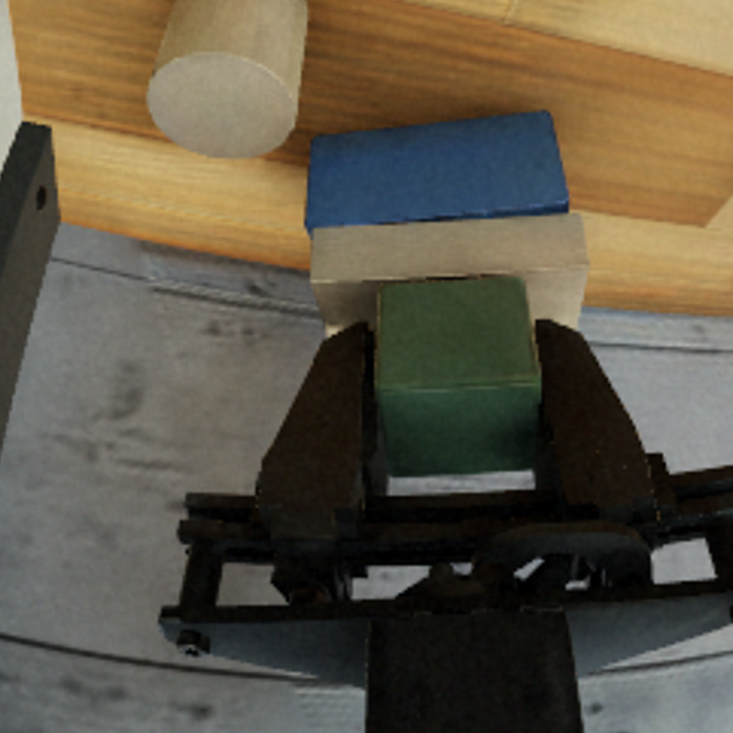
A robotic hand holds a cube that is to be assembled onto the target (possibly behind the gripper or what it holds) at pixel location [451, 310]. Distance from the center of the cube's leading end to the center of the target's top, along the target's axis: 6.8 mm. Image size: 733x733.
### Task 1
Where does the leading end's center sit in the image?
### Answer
(454, 328)

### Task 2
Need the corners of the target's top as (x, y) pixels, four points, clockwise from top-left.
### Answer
(308, 282), (591, 266), (577, 331), (328, 345)

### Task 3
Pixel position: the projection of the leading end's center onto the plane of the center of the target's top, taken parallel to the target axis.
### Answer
(452, 301)

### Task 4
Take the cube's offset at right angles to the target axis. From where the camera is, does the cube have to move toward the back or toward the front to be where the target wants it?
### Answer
back

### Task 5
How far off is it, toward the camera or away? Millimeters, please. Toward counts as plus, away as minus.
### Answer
+3.8 mm

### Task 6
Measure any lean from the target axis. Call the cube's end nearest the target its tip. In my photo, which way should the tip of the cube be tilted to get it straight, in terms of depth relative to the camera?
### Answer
Toward the camera

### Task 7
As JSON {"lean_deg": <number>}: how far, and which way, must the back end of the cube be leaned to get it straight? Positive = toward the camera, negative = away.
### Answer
{"lean_deg": -18}

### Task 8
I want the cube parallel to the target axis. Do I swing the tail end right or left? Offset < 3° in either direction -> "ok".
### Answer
ok

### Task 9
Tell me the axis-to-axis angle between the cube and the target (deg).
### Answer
18°
